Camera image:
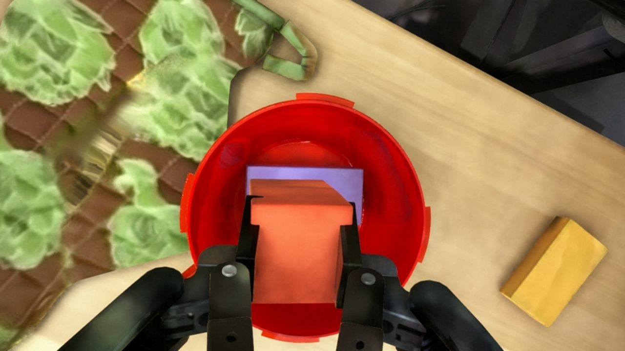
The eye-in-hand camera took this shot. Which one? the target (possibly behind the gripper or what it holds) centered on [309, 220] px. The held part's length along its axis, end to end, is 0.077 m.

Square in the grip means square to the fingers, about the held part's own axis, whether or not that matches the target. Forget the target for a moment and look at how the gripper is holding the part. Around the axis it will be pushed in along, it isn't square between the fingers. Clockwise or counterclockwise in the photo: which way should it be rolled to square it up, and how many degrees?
clockwise, 2 degrees

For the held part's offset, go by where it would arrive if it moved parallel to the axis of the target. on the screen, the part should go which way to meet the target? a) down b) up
a

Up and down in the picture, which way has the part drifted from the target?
Up

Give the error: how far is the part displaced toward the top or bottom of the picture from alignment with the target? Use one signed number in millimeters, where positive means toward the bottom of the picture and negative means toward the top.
-7.6 mm

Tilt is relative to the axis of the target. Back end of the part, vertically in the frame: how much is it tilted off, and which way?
4°, down

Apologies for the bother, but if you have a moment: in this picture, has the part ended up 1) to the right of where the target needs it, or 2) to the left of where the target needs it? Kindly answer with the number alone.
2

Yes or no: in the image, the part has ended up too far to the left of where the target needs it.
Yes
